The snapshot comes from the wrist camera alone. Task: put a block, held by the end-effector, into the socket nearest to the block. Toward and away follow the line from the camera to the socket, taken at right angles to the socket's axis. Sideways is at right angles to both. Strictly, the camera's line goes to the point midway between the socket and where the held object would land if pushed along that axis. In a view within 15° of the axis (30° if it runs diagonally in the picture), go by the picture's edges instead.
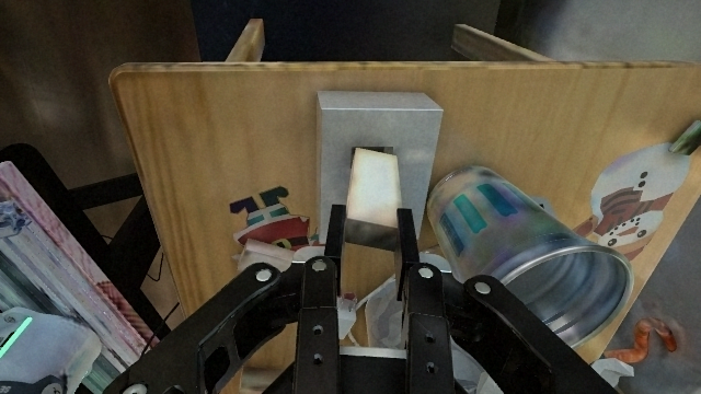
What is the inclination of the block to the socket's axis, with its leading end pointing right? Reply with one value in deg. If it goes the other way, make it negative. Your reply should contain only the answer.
11
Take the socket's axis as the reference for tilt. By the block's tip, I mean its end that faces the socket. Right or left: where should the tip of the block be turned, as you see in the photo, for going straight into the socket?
left
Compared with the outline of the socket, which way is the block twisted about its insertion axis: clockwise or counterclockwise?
It's twisted clockwise.
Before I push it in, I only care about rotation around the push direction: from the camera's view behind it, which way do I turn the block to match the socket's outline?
Counterclockwise
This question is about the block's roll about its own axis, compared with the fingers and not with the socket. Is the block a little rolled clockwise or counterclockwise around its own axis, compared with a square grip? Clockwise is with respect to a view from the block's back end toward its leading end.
Clockwise
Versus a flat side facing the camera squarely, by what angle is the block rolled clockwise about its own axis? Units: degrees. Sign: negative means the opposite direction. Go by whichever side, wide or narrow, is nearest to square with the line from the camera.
12
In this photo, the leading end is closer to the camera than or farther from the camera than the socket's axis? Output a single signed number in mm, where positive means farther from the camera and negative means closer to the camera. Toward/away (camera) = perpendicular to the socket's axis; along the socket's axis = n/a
0.3
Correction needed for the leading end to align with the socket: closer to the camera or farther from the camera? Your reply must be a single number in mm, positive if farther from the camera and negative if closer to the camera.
-0.3
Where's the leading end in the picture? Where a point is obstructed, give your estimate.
(374, 161)
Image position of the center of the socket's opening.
(371, 157)
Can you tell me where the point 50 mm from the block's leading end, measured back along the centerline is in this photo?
(373, 204)
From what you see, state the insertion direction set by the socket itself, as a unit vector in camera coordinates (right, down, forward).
[-0.14, -0.51, 0.85]
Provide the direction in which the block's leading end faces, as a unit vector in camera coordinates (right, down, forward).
[0.07, -0.53, 0.85]
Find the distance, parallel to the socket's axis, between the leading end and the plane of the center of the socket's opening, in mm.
5.5 mm
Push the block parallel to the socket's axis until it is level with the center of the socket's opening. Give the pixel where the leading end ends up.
(372, 157)
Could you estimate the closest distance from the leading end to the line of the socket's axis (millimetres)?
0.5 mm
